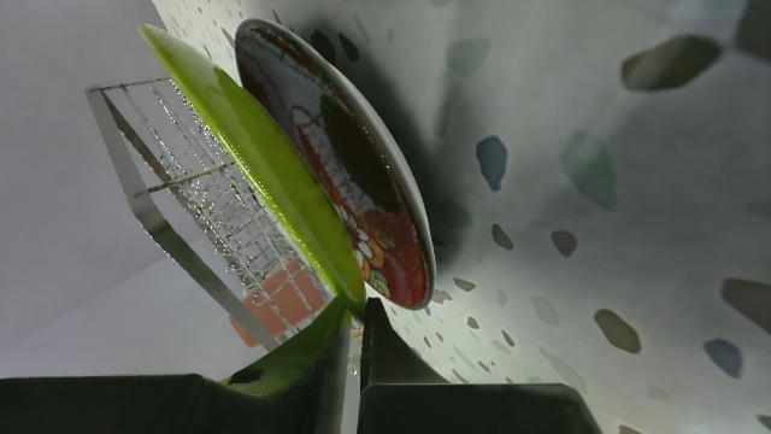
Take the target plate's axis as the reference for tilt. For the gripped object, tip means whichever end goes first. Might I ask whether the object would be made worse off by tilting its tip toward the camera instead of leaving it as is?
Yes
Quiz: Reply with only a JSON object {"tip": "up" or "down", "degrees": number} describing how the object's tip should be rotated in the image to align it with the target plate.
{"tip": "down", "degrees": 3}
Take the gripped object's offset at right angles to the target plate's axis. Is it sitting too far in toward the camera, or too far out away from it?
Too far in toward the camera
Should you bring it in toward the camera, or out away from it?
Out away from it
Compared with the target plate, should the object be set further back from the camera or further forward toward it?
Further back
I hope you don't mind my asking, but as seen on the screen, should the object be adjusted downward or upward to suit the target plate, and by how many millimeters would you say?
Downward, 12.8 mm
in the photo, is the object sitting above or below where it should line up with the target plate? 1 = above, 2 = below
1
